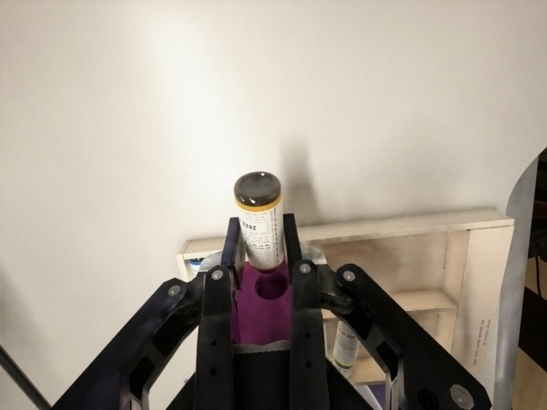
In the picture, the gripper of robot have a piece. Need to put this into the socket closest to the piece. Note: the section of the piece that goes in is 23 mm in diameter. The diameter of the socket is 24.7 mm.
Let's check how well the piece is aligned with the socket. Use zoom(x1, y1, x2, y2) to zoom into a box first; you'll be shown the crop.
zoom(180, 160, 360, 340)
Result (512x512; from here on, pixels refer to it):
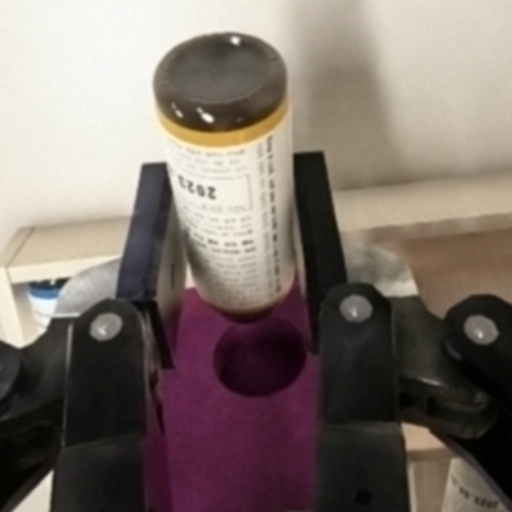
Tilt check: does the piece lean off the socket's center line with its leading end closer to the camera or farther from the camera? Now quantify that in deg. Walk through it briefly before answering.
If it were straight, the piece would be seen about 42° from end-on
It's seen about 32° from end-on
Its back end leans 42 - 32 = 10° closer to the camera, so its leading end points farther from the camera
Final answer: farther, 10 degrees
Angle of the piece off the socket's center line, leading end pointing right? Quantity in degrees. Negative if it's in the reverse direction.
-2
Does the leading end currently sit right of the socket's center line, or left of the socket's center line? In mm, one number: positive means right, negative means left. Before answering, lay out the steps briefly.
Leading end at [246, 293], socket at [259, 354]
Gap along the axis ≈ 23.2 mm
Pushed straight in, it lands at [259, 354]
Its miss has a component of 0.5 px left
Scale that way ≈ 3.87 px/mm
Offset = 0.5 / 3.87 = 0.1 mm
Final answer: -0.1
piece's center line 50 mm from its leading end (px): [228, 150]
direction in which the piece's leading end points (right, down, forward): [0.05, 0.71, 0.70]
